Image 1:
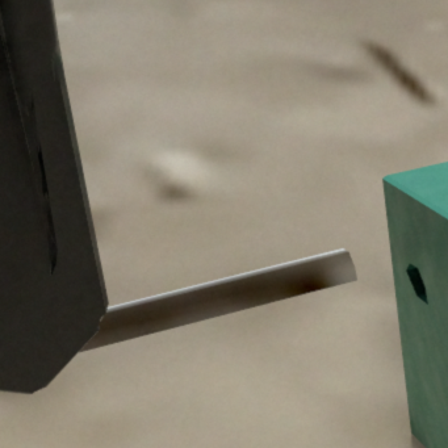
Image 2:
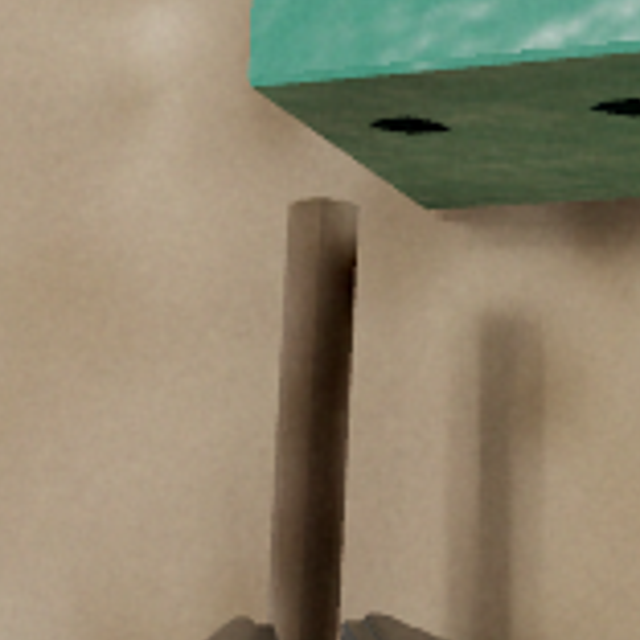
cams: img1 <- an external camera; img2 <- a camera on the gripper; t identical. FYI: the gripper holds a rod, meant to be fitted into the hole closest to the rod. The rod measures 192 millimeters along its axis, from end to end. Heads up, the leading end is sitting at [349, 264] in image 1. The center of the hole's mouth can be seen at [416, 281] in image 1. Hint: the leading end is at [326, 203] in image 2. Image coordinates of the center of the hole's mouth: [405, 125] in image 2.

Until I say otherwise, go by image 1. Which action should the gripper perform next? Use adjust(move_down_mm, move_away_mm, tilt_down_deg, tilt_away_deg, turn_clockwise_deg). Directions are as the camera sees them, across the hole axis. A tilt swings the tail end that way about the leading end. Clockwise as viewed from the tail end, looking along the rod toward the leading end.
adjust(3.4, -3.7, 0, -1, 0)
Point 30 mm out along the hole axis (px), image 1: [140, 350]
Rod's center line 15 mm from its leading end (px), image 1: [216, 297]
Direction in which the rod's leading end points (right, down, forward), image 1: [0.93, -0.20, 0.30]
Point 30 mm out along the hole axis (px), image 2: [384, 572]
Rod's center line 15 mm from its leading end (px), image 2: [313, 425]
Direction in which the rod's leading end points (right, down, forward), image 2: [0.05, -0.99, 0.10]
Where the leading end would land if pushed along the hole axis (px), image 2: [330, 122]
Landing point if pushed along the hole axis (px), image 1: [396, 252]
